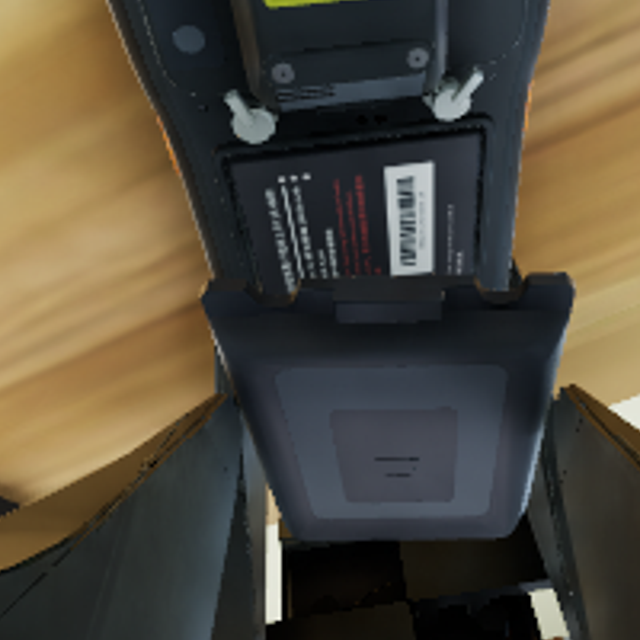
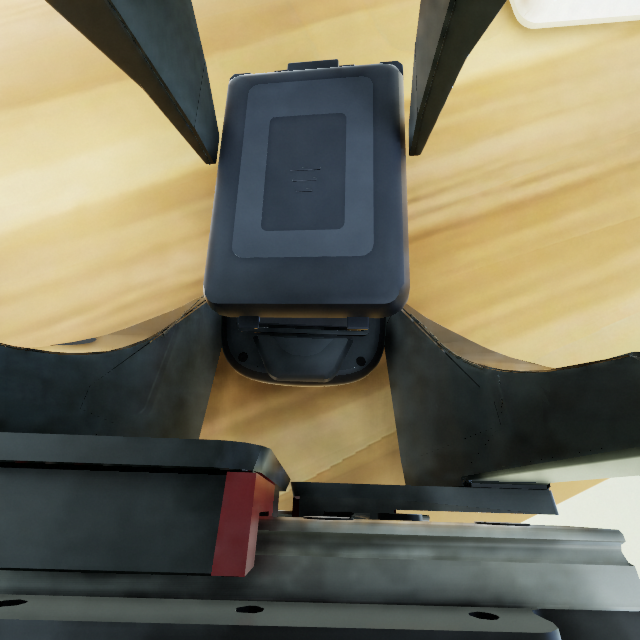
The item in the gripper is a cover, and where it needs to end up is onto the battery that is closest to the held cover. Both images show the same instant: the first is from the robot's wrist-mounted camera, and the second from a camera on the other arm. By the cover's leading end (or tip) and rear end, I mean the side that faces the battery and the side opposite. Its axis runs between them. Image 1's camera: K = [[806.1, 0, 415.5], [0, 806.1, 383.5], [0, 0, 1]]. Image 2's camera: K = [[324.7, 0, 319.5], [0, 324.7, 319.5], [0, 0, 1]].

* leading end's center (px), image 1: x=397, y=422
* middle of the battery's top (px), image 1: x=369, y=275
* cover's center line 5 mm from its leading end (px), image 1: x=397, y=443
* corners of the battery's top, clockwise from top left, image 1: x=227, y=165, x=486, y=135, x=468, y=352, x=284, y=378
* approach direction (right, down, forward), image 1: [-0.16, -0.83, 0.53]
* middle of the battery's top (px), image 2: x=307, y=243
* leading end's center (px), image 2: x=309, y=188
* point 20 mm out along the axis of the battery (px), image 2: x=307, y=220
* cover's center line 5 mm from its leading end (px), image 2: x=306, y=178
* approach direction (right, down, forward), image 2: [-0.04, 0.22, 0.98]
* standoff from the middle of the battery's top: 39.4 mm
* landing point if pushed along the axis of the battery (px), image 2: x=308, y=244
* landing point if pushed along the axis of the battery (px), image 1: x=371, y=275
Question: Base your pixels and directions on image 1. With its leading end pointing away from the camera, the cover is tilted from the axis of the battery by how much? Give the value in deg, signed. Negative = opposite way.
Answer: 1
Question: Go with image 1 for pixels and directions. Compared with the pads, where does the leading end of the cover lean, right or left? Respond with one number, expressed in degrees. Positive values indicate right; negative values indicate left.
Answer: 0
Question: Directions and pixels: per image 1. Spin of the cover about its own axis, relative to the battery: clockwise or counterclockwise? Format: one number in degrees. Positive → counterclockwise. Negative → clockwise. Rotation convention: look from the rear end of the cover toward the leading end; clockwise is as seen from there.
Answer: 0
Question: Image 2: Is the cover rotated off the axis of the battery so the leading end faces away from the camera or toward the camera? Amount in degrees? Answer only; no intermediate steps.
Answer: toward, 1°
